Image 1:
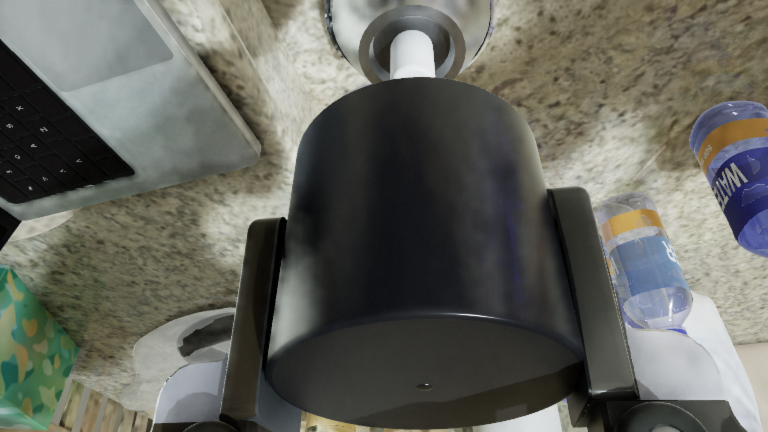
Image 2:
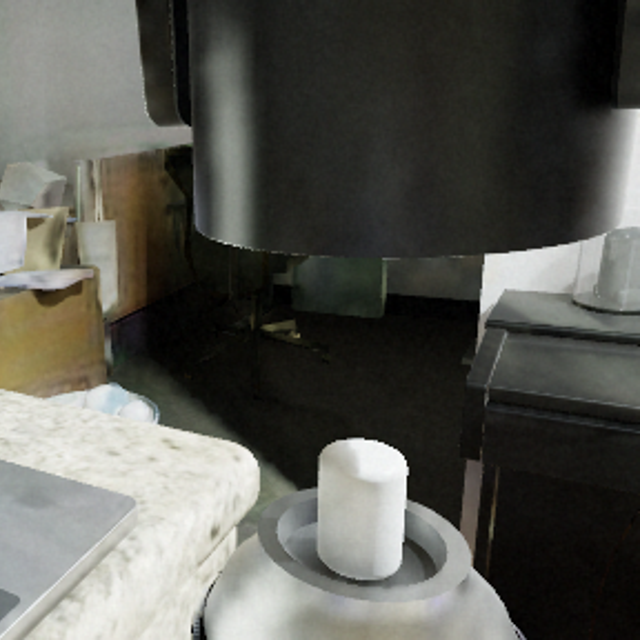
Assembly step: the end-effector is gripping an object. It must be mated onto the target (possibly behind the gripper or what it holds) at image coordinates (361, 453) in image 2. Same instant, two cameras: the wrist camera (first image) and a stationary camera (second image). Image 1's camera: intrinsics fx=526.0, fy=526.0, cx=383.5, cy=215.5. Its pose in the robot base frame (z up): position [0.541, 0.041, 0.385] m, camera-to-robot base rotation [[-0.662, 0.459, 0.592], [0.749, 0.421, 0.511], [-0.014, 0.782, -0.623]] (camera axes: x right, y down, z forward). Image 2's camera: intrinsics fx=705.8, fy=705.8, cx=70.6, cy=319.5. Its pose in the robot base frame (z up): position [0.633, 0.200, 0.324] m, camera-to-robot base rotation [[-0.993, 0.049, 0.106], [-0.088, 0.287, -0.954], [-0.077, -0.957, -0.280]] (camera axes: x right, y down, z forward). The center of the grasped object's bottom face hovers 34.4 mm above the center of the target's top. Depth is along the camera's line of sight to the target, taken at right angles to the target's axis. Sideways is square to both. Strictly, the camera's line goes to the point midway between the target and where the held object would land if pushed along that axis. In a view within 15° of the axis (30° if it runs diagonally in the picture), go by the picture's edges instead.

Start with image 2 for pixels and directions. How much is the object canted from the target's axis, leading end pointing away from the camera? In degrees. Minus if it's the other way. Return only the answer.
1

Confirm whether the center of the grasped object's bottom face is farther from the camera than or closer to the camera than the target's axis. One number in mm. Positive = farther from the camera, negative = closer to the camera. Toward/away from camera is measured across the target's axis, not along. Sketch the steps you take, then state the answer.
Image 2: leading end at (386, 216), target at (361, 453)
Image 1: leading end at (415, 172), target at (412, 86)
Let g be the gap along the axis, d the offset away from image 2's camera, and s the offset to the right in image 2
s ≈ 1.7 mm
In image 2 it looks 32.2 mm out along the axis: 0.89 g + 0.45 d = 32.2
In image 1 it looks 18.1 mm out along the axis: 0.61 g - 0.71 d - 0.36 s = 18.1
Solving: g = 34.5 mm, d = 3.3 mm
So: 3.3
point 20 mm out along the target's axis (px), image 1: (414, 139)
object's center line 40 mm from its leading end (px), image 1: (422, 347)
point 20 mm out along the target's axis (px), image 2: (367, 323)
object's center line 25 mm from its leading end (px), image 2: (394, 18)
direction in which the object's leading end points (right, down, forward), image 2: [0.09, 0.95, 0.30]
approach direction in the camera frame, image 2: [0.08, 0.96, 0.28]
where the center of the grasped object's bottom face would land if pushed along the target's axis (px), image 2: (375, 445)
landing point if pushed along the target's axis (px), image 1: (412, 74)
